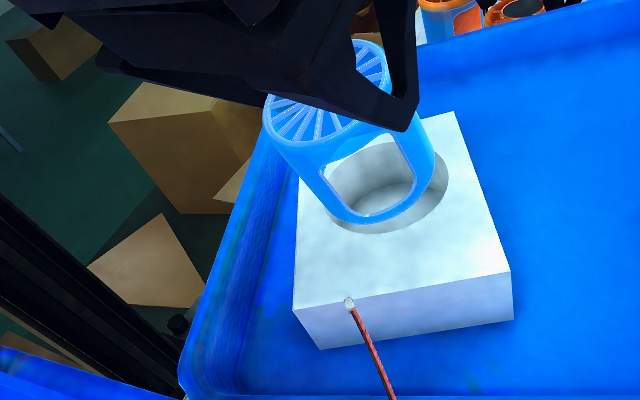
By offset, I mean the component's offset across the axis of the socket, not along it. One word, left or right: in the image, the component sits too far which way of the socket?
left
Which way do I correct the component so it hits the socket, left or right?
right
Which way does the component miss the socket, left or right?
left
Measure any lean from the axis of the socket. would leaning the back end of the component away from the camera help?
yes
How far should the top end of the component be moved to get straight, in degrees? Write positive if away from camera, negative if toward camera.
+9°
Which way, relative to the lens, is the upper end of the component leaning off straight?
Toward the lens
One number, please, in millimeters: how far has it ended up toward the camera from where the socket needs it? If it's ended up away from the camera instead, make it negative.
+2.4 mm
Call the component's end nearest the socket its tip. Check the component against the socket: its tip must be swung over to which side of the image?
Left
